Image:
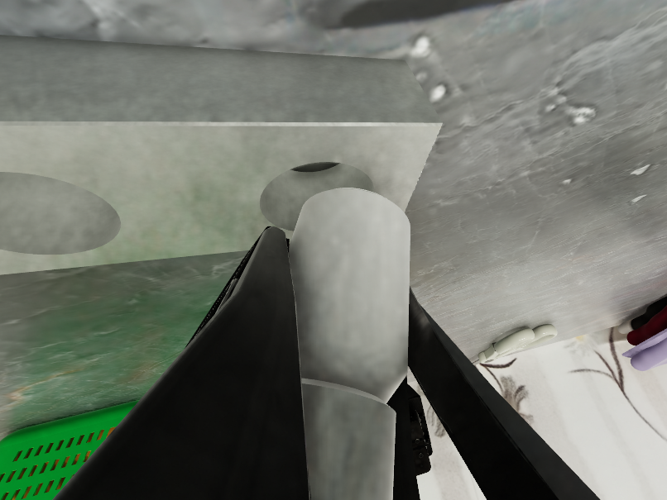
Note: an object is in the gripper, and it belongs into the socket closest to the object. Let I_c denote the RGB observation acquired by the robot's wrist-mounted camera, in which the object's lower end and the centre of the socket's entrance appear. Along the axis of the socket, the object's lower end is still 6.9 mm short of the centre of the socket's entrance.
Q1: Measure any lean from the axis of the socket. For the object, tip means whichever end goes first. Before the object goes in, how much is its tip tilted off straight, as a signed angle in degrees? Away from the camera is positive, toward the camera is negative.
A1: +3°
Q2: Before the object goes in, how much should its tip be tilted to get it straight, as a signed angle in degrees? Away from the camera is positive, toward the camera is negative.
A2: -3°
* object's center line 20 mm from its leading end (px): (342, 293)
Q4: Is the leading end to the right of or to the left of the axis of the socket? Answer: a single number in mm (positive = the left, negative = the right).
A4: -9.2
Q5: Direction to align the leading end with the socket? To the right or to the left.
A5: left
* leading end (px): (355, 218)
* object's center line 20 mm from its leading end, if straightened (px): (371, 293)
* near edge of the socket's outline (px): (310, 163)
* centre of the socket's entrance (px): (319, 201)
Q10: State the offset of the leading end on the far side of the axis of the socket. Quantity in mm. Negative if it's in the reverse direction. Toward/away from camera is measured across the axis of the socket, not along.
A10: +1.3
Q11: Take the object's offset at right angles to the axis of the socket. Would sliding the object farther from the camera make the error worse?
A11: Yes
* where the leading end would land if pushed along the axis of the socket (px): (351, 197)
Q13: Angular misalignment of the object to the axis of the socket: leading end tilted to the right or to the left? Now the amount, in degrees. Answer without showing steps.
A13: 19° right
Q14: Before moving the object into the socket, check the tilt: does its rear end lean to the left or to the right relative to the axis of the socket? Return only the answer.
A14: left
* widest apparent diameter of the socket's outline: 116 px
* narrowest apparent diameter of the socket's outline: 68 px
